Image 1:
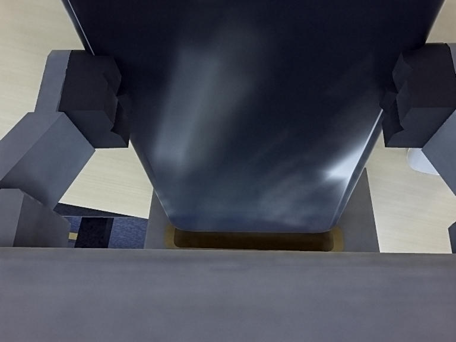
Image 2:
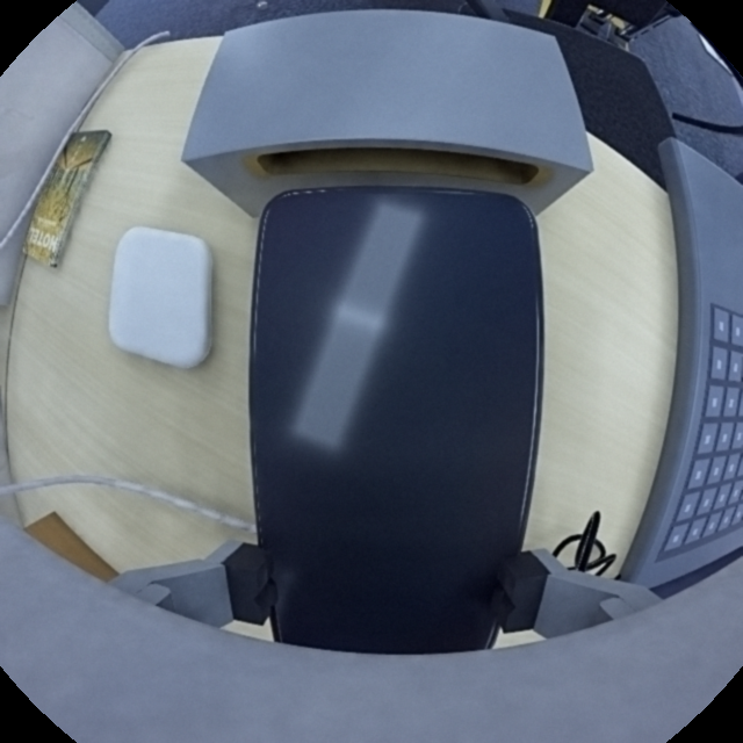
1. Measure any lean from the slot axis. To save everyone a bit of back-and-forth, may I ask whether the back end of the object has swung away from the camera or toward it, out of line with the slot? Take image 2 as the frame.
Toward
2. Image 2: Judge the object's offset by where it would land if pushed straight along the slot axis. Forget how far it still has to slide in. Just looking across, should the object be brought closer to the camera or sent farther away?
closer
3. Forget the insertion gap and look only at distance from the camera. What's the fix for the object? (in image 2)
Move it toward the camera.
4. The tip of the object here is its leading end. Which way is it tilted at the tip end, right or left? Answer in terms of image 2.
left
